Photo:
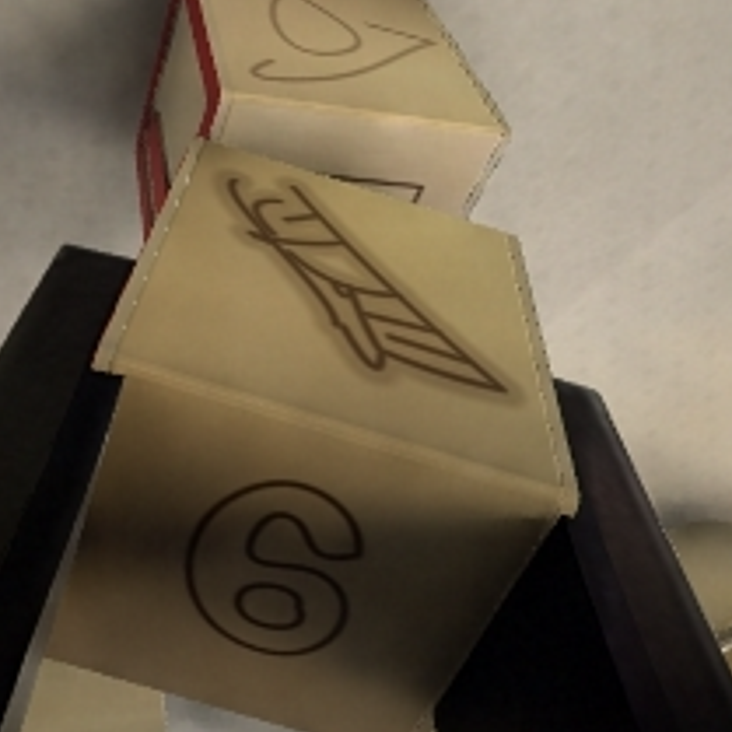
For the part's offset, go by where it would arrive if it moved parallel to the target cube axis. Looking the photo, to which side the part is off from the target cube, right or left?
Left
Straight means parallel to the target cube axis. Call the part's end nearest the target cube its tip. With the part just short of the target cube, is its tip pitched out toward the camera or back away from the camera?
Back away from the camera
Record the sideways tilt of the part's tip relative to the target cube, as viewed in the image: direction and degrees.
Right, 14°
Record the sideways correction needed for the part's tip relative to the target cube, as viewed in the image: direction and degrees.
Left, 14°
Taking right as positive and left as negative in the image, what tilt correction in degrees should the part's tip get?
-14°
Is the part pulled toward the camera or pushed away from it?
pushed
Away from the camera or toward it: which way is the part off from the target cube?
away
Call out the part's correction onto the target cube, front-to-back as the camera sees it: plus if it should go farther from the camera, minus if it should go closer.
-1.4 mm
